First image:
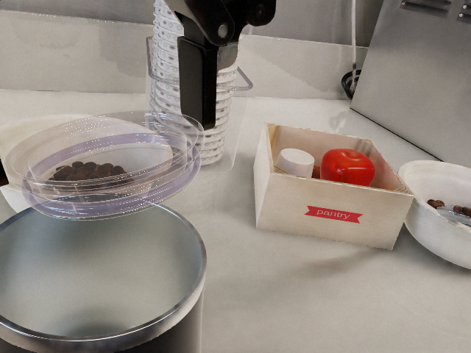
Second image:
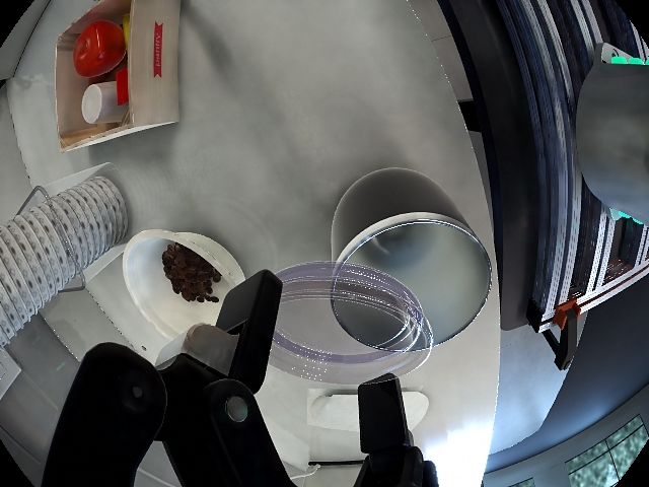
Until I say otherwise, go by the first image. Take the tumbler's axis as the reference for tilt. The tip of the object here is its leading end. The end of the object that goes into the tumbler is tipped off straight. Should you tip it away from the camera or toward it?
away

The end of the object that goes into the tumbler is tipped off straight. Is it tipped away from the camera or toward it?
toward

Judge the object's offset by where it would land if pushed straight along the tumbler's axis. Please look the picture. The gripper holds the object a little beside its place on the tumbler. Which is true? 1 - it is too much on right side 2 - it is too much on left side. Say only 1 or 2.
1

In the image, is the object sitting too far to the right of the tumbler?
Yes

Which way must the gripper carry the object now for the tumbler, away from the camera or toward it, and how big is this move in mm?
Toward the camera, 34.6 mm.

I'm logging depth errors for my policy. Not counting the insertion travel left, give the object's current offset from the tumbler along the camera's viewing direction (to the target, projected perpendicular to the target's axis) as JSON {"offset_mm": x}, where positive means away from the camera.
{"offset_mm": 34.6}

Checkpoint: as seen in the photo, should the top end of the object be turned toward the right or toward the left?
right

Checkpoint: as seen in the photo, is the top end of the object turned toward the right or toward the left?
left
